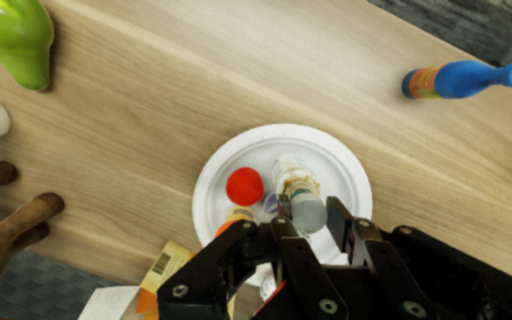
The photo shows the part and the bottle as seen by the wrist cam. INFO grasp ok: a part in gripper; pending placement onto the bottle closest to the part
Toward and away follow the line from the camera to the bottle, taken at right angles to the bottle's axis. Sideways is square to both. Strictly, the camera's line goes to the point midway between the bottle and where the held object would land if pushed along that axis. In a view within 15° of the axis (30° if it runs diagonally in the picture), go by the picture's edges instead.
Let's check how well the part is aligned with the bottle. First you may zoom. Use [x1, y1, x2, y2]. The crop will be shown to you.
[250, 150, 350, 250]
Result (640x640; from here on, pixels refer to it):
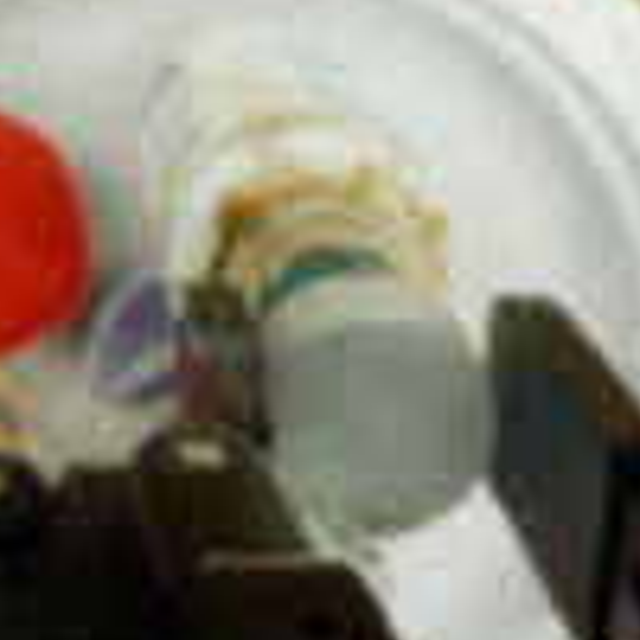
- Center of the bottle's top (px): [333, 317]
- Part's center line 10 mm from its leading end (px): [374, 424]
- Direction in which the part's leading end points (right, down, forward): [0.02, -0.24, 0.97]
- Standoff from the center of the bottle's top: 24.6 mm
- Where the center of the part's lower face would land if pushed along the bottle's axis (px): [319, 295]
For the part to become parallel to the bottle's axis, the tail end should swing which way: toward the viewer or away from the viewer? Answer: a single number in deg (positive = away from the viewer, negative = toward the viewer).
0.6
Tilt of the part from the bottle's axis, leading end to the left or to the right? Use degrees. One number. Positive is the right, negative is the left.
0.2
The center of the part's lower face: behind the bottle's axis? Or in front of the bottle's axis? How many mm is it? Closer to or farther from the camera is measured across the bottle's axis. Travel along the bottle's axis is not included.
3.7 mm in front
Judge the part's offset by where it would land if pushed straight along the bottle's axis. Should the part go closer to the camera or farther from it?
Farther
